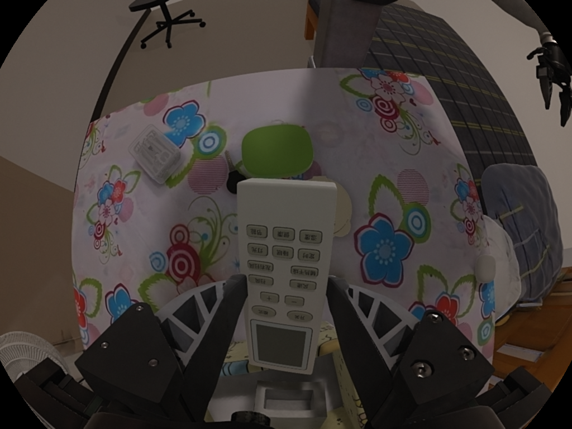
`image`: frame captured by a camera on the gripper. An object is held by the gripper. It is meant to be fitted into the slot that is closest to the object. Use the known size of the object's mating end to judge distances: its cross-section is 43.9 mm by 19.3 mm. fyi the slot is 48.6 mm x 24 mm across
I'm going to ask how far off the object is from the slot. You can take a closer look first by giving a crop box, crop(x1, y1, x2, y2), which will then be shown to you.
crop(80, 79, 430, 429)
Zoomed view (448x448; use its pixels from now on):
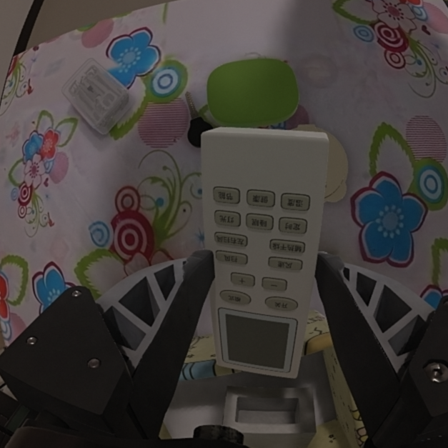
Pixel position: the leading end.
x=259, y=360
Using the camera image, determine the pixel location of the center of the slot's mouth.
x=267, y=410
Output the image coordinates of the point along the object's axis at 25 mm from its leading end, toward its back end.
x=260, y=332
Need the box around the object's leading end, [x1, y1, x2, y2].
[216, 342, 299, 379]
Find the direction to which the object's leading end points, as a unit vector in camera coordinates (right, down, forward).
[-0.03, 0.96, 0.26]
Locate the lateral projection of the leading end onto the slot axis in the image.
x=272, y=361
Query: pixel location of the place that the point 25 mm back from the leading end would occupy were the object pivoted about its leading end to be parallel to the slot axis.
x=259, y=336
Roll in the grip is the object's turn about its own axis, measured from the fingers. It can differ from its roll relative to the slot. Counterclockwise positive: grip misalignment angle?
-11°
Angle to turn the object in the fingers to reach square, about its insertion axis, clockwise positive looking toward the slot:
-11°
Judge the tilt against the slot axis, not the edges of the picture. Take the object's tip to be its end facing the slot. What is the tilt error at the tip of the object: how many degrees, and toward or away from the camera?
6° toward the camera
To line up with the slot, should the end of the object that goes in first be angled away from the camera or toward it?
away
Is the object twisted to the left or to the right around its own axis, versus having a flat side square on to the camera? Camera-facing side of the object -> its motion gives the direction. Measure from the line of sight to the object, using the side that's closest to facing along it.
left
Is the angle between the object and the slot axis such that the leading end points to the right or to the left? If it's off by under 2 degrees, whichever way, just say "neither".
neither
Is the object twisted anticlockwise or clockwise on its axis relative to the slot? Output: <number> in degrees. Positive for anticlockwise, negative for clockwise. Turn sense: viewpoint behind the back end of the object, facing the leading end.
-9
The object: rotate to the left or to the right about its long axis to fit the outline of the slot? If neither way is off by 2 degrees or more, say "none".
right
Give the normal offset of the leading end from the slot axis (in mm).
8 mm
